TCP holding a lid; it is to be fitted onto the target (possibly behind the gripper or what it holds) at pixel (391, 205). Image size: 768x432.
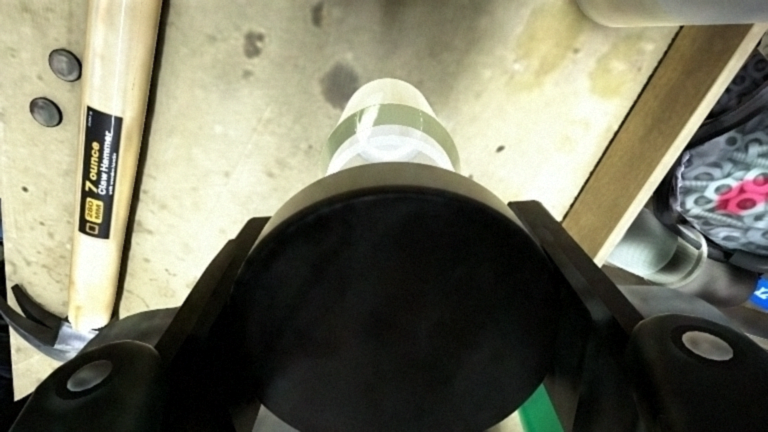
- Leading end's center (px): (393, 299)
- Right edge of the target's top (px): (463, 202)
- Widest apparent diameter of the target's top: 143 px
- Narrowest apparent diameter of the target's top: 129 px
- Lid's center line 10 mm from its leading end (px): (395, 340)
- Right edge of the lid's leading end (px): (536, 293)
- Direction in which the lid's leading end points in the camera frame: [-0.01, -0.41, 0.91]
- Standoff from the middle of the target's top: 0.0449 m
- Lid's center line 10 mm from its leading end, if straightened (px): (394, 341)
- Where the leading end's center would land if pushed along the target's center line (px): (389, 196)

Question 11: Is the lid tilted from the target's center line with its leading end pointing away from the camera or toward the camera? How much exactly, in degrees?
Away, 1.8°

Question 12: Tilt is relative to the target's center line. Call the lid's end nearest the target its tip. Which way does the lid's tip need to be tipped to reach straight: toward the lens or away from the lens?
Toward the lens, by 1.8°.

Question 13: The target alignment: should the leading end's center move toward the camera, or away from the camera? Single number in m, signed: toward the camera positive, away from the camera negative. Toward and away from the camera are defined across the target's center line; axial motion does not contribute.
-0.0027

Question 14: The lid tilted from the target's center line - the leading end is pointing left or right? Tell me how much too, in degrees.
Left, 0.9°
